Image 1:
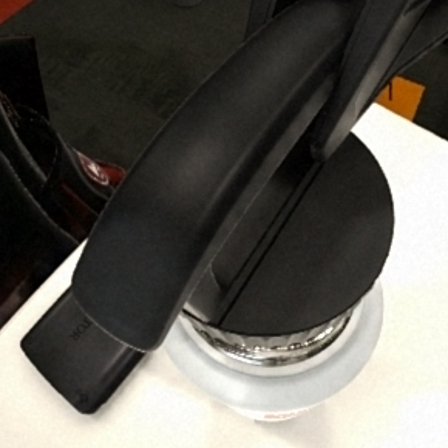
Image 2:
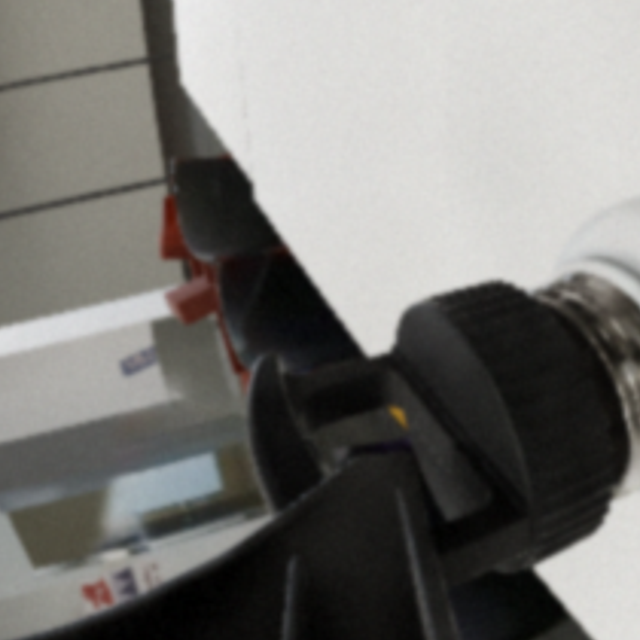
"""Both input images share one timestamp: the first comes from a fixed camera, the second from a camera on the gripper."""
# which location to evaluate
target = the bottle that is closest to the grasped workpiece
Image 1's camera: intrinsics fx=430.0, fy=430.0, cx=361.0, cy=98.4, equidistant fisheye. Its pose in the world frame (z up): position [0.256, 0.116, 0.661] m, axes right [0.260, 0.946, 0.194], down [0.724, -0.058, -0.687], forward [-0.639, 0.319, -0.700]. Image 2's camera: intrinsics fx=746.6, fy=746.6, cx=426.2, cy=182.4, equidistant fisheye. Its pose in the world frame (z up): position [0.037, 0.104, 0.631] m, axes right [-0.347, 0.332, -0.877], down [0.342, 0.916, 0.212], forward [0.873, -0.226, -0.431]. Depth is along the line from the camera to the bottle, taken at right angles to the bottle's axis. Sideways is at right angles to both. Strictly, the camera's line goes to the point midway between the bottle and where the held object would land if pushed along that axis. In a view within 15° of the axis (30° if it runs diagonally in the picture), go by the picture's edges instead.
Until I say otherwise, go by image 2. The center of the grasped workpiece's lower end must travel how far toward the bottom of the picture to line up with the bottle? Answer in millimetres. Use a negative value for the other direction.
0.4

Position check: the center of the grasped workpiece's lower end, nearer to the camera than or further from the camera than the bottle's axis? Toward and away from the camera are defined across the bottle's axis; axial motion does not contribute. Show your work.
Image 2: leading end at (529, 412), bottle at (556, 402)
Image 1: leading end at (262, 233), bottle at (268, 261)
Let g be the gap along the axis, d the offset away from image 2's camera, and s the offset downward in image 2
s ≈ -0.4 mm
In image 2 it looks 7.0 mm out along the axis: 0.87 g + 0.5 d = 7.0
In image 1 it looks 8.1 mm out along the axis: 0.38 g - 0.88 d + 0.28 s = 8.1
Solving: g = 10.7 mm, d = -4.7 mm
=> nearer

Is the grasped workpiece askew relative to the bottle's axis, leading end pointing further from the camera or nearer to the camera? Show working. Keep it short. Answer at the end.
If it were straight, the grasped workpiece would be seen about 62° from end-on
It's seen about 65° from end-on
Its back end leans 65 - 62 = 3° further from the camera, so its leading end points nearer to the camera
=> nearer

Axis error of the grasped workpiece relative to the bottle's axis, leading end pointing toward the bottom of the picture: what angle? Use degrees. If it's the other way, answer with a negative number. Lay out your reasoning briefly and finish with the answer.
Leading end at (529, 412)
50 mm back along its center line: (338, 481)
If it were straight, that would be at (342, 487)
The difference has a component of 6.2 px toward the top of the picture
At about 4.44 px/mm, that's 6.2 / 4.44 = 1.4 mm
Its back end leans asin(1.4 / 50) = 2° that way, so its leading end points toward the bottom of the picture
=> 2
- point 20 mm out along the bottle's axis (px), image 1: (269, 233)
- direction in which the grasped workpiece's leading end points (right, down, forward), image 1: [-0.18, 0.66, 0.73]
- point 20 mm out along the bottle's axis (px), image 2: (491, 430)
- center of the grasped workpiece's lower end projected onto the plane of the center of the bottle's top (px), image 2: (564, 397)
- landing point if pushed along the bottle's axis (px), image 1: (262, 248)

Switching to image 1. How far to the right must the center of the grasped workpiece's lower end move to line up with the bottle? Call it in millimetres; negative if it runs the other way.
1.7

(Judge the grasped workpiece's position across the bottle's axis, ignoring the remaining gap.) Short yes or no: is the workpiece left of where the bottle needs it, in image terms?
Yes
